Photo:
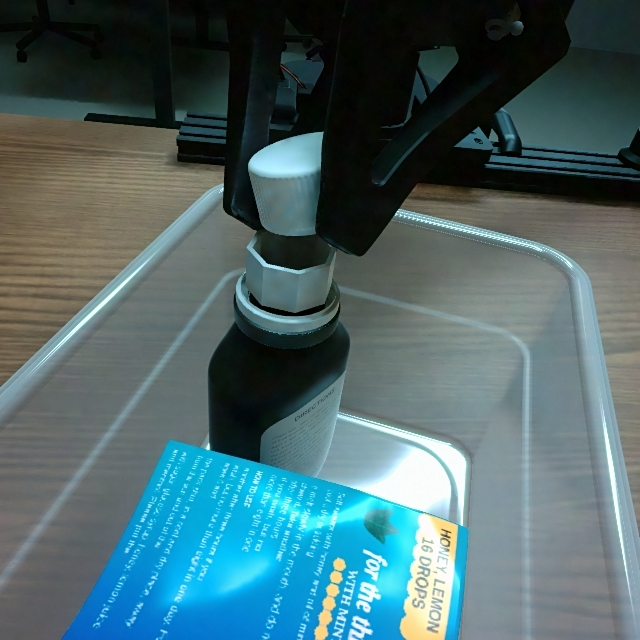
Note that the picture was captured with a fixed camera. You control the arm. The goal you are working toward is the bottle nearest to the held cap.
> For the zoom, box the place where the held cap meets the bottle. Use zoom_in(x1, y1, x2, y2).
zoom_in(190, 120, 390, 320)
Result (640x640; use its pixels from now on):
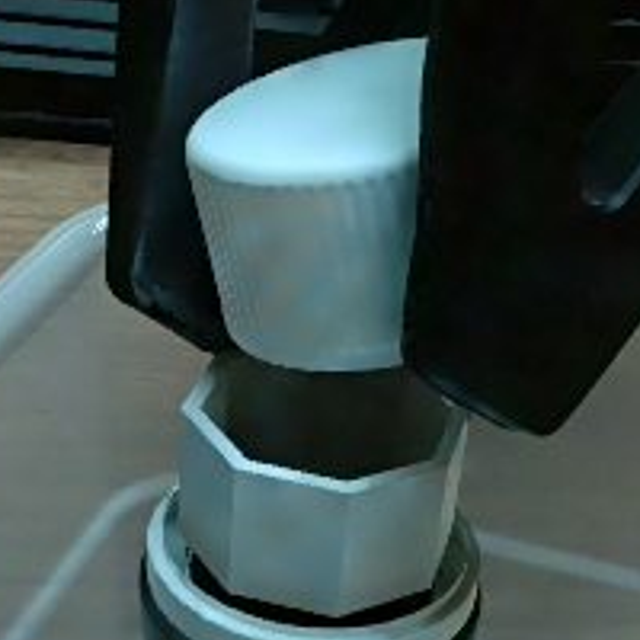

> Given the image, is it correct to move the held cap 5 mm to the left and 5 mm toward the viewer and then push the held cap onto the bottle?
Not yet. Tilt the held cap's upper end 17° to the right and 4° toward the viewer, pivoting on its leading end. Then make that move, and slide it straight on.

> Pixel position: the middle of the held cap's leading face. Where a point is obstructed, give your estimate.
(401, 285)

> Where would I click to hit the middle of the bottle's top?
(328, 408)

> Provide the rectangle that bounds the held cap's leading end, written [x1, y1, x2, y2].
[227, 210, 579, 372]

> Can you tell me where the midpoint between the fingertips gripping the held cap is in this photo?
(308, 324)

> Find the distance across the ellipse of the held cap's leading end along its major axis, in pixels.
359 px

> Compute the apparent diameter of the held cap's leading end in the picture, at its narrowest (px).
147 px

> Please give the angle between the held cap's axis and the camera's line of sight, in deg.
66°

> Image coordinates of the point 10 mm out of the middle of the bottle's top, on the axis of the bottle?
(338, 302)

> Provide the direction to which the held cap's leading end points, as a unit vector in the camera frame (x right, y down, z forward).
[0.18, 0.80, 0.57]

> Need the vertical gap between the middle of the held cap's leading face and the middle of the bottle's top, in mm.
9 mm

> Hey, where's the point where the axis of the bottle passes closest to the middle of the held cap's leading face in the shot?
(337, 309)

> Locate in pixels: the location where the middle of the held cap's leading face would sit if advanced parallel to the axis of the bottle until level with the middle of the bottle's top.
(389, 382)
